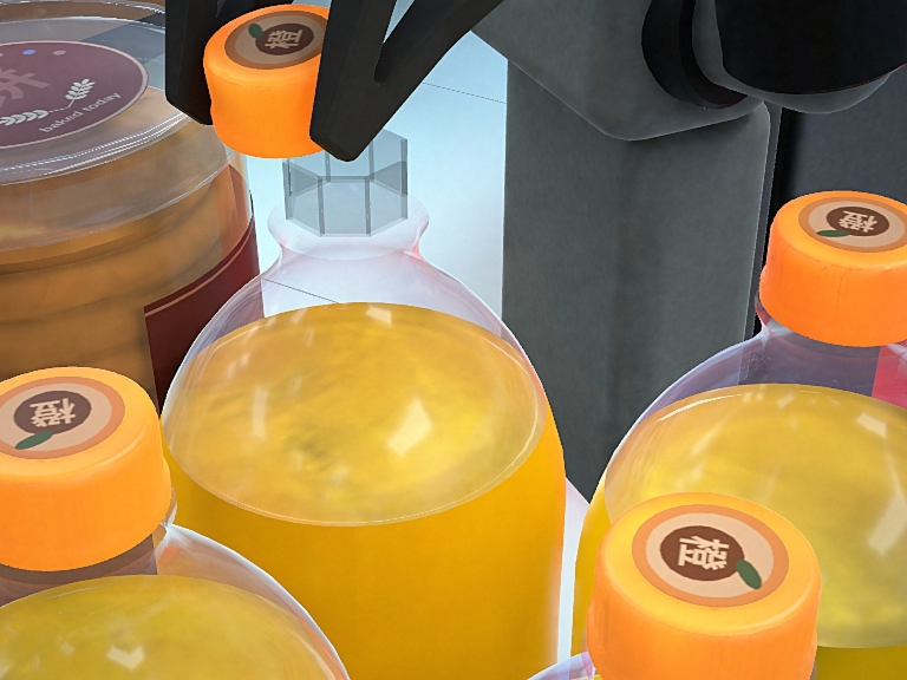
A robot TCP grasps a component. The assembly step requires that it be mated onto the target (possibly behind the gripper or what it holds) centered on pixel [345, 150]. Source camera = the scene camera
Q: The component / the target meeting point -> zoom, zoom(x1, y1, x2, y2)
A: zoom(80, 0, 460, 380)
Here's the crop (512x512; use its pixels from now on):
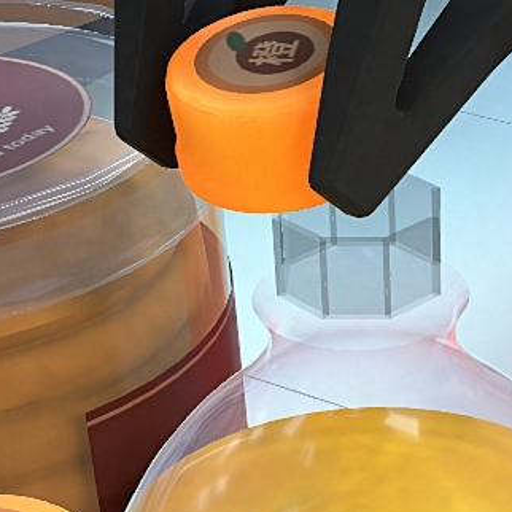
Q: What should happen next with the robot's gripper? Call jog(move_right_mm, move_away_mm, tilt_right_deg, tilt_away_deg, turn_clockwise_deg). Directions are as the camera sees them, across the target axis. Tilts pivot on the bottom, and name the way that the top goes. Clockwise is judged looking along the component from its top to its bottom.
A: jog(9.9, -3.4, 7, 8, 0)
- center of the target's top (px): x=357, y=202
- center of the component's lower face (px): x=287, y=150
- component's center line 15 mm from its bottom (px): x=269, y=61
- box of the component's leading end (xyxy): [180, 91, 393, 213]
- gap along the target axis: 7.3 mm
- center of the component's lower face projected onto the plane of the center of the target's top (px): x=289, y=195
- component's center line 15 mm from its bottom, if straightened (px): x=281, y=53
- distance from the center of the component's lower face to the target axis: 10.5 mm
